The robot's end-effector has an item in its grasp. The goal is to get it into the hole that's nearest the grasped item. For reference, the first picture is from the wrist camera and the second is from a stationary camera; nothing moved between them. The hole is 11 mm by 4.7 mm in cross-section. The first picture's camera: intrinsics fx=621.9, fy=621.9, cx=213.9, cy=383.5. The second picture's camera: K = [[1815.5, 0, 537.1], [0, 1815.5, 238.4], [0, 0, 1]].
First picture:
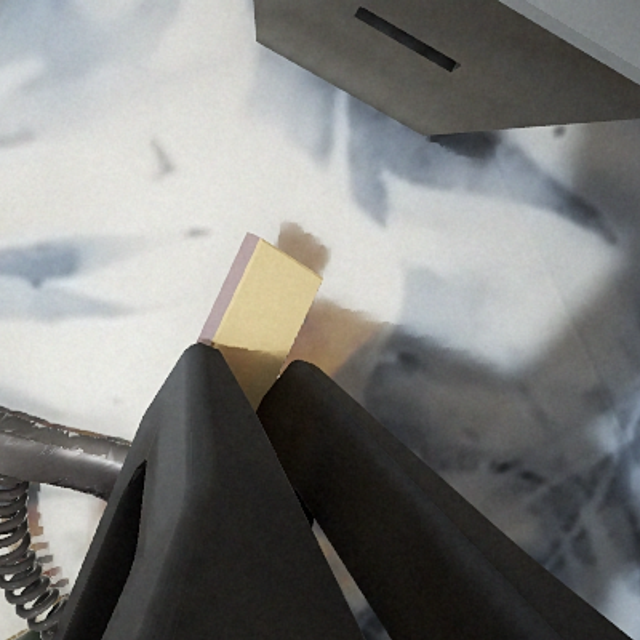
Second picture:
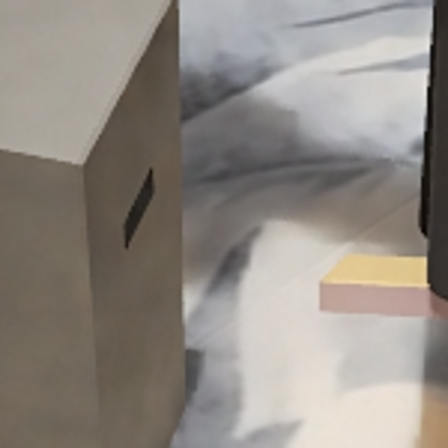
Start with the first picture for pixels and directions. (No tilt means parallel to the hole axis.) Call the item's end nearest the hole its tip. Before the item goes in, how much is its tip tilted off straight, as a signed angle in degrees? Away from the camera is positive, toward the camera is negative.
+9°
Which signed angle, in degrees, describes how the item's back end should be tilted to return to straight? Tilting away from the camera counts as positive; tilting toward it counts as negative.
+9°
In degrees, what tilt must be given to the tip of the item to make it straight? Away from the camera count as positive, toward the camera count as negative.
-9°
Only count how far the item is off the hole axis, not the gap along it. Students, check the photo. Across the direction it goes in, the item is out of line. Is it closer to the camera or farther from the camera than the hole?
Farther
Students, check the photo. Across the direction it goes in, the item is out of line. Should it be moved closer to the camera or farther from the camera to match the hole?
Closer
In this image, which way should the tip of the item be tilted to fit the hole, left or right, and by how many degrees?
Right, 4 degrees
